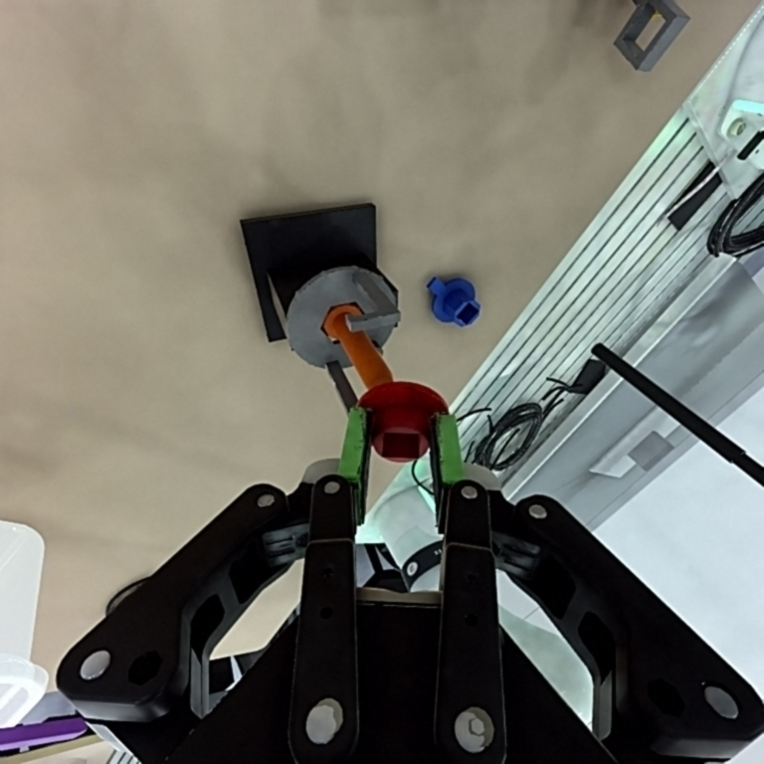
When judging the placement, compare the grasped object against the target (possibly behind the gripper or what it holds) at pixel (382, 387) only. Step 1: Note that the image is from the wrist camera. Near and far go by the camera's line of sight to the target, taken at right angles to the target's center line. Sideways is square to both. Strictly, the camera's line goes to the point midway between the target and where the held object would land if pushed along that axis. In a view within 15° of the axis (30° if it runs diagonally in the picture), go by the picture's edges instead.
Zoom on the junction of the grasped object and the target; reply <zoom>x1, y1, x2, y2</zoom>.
<zoom>310, 330, 460, 480</zoom>
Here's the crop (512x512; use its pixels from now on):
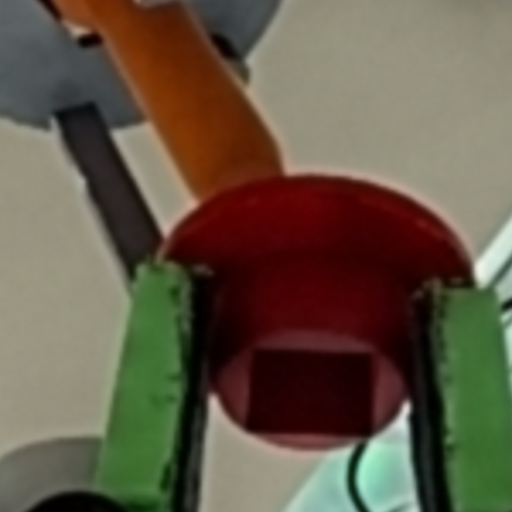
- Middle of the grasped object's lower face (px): (313, 294)
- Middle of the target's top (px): (248, 193)
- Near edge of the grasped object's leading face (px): (255, 177)
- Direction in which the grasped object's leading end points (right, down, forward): [0.06, -0.65, 0.76]
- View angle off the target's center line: 46 degrees
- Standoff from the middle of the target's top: 20.7 mm
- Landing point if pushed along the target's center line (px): (250, 191)
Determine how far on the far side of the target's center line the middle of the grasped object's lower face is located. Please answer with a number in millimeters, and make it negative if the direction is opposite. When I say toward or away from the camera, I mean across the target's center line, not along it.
-0.1
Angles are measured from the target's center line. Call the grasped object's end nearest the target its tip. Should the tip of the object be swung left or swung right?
It should be swung left.
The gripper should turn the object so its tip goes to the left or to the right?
So the tip goes to the left.
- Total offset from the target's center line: 0.3 mm
